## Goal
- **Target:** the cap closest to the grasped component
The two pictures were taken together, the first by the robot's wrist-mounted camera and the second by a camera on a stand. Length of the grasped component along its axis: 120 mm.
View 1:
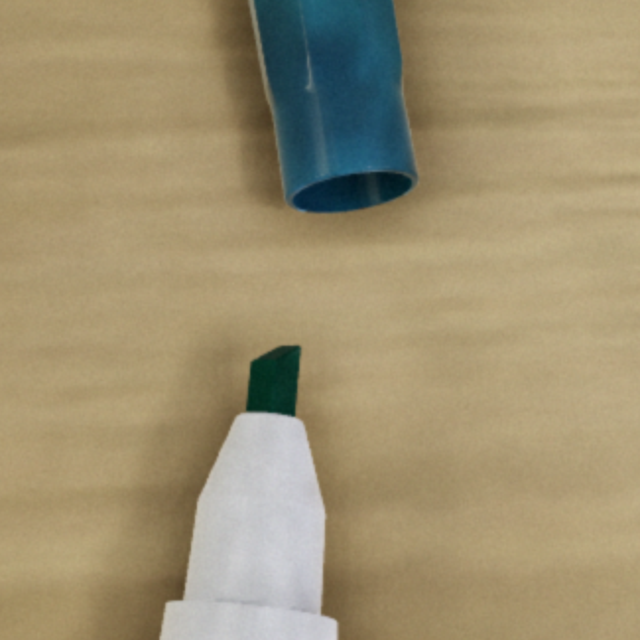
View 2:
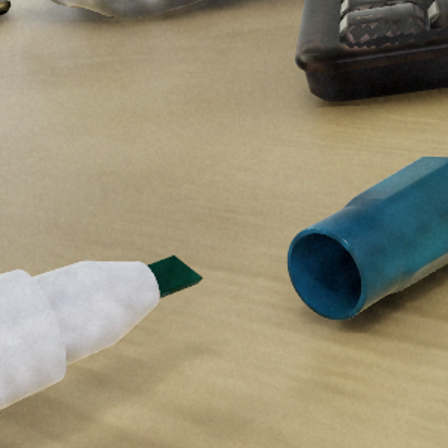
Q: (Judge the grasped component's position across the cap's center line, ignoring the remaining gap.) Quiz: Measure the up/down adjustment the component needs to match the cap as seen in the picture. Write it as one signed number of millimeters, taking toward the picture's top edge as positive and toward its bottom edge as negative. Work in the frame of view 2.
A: -9.3 mm
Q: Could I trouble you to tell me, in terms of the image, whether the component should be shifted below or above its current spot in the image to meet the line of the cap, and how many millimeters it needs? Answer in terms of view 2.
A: Below, 9.3 mm
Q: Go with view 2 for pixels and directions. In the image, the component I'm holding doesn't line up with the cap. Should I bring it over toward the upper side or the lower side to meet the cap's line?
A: lower
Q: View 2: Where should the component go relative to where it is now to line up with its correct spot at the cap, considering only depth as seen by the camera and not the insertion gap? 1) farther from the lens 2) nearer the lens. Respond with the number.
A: 2
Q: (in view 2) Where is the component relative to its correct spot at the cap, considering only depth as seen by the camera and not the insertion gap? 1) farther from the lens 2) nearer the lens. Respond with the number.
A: 1
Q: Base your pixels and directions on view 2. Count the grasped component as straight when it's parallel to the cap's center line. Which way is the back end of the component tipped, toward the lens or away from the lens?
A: Away from the lens
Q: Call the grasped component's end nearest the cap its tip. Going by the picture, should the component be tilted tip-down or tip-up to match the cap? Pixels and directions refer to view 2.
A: tip-up
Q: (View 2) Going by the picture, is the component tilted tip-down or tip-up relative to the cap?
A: tip-down
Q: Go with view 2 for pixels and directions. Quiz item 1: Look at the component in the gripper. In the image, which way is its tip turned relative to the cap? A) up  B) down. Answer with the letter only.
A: B
